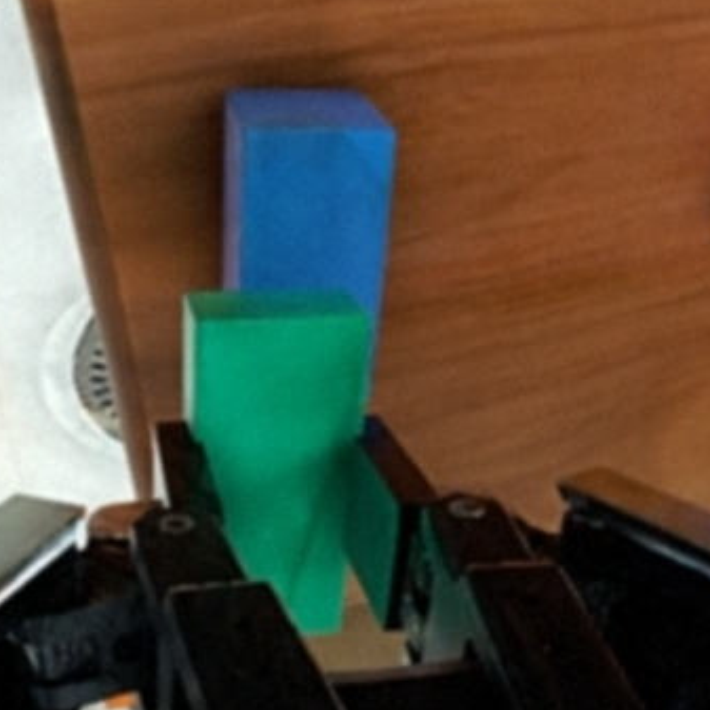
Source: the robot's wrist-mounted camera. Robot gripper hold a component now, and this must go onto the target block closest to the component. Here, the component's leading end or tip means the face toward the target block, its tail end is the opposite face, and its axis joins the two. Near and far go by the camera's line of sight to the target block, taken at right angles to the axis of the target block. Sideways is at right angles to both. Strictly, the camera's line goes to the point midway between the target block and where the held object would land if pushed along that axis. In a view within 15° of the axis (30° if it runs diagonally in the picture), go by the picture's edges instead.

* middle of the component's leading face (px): (260, 452)
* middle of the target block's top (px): (312, 275)
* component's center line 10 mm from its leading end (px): (270, 478)
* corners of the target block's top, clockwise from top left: (242, 127), (398, 128), (369, 403), (232, 407)
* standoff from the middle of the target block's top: 30.0 mm
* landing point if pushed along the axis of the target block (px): (240, 367)
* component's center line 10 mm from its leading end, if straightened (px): (267, 485)

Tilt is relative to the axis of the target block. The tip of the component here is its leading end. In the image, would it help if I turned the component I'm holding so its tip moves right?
Yes

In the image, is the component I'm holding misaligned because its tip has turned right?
No

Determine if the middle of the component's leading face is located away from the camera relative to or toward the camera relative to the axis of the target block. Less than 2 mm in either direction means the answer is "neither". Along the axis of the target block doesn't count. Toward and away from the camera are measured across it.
away

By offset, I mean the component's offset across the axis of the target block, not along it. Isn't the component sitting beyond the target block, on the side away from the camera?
Yes

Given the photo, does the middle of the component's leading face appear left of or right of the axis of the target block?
left

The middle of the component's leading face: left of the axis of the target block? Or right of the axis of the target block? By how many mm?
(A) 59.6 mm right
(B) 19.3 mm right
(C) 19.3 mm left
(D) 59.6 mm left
C

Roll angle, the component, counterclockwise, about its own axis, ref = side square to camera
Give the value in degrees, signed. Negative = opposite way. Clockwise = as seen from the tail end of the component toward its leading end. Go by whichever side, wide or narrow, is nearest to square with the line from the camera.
-22

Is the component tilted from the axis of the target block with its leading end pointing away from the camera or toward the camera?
away

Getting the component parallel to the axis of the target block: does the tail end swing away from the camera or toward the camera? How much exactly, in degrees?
7° away
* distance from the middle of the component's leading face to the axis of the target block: 24.2 mm
